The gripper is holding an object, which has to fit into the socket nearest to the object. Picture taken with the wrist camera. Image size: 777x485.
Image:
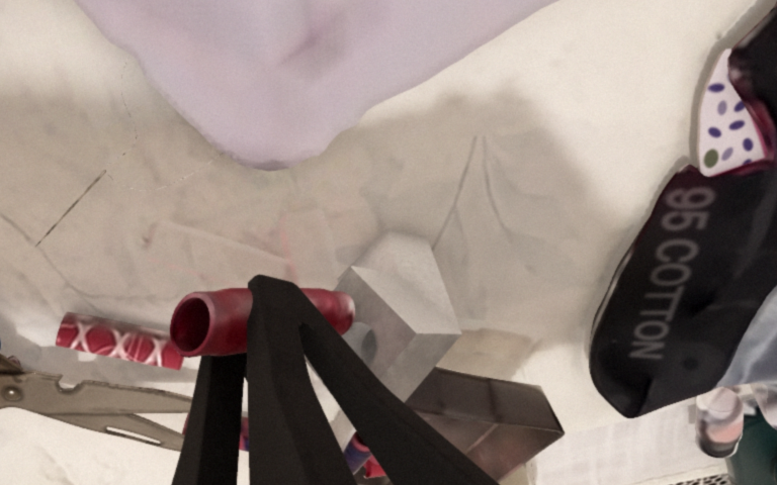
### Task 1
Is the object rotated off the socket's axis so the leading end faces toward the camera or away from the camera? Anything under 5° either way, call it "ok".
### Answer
ok

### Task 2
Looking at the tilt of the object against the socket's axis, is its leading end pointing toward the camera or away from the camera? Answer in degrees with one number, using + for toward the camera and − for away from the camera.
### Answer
-1

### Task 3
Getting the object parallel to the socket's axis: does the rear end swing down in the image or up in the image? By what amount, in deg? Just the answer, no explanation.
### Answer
up, 4°

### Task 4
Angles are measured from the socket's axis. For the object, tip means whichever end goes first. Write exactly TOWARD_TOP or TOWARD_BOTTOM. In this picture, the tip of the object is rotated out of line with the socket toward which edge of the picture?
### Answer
TOWARD_TOP
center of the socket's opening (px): [354, 348]
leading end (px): [335, 314]
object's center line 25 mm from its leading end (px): [283, 318]
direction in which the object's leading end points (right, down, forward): [0.61, 0.12, 0.78]
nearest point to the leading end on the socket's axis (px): [332, 348]
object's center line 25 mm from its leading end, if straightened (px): [282, 311]
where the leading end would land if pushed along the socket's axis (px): [356, 315]
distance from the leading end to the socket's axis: 10 mm
